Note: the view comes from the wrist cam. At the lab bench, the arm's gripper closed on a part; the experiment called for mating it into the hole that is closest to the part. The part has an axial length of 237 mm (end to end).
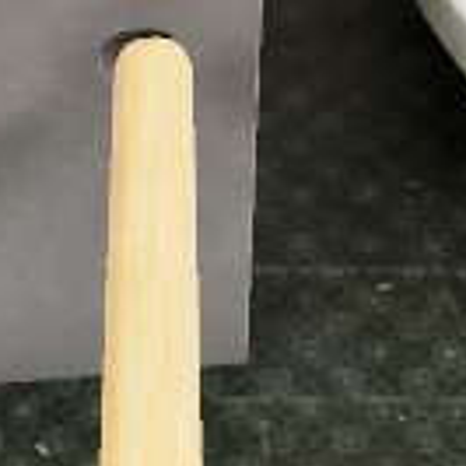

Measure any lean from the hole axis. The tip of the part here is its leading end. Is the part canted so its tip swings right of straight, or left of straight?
Right

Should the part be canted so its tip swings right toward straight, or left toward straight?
Left

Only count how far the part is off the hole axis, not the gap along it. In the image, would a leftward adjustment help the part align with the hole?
Yes

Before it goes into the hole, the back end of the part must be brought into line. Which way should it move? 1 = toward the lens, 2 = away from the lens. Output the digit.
2

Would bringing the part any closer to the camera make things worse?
Yes

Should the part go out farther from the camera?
Yes

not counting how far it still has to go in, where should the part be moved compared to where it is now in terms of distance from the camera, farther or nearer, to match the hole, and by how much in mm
farther, 4.3 mm
